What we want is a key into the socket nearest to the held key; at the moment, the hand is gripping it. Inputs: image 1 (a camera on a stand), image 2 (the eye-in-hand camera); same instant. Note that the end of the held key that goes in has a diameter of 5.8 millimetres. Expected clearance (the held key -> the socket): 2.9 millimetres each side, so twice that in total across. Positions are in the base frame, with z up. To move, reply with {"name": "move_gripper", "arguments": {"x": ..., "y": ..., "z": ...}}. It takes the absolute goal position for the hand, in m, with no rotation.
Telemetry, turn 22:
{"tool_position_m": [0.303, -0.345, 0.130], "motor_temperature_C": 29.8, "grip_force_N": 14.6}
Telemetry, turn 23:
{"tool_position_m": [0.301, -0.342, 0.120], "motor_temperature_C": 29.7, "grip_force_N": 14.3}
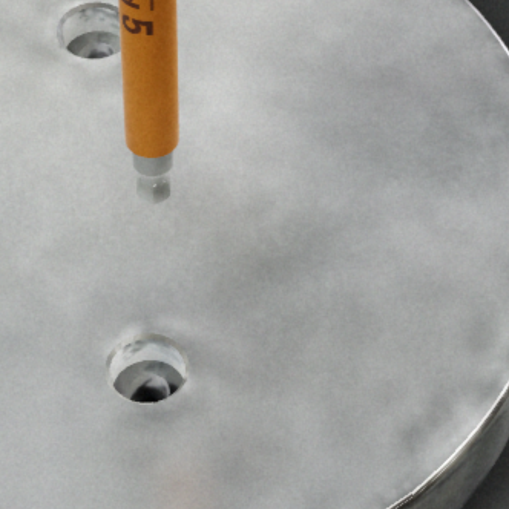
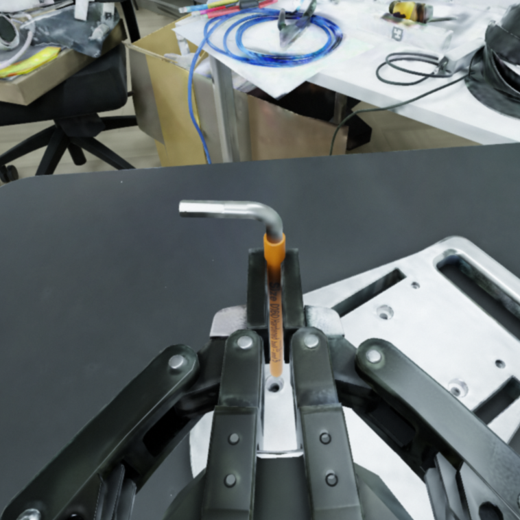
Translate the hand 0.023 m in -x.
{"name": "move_gripper", "arguments": {"x": 0.278, "y": -0.342, "z": 0.120}}
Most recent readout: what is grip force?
14.3 N
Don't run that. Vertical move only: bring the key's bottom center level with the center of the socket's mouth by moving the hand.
{"name": "move_gripper", "arguments": {"x": 0.301, "y": -0.342, "z": 0.089}}
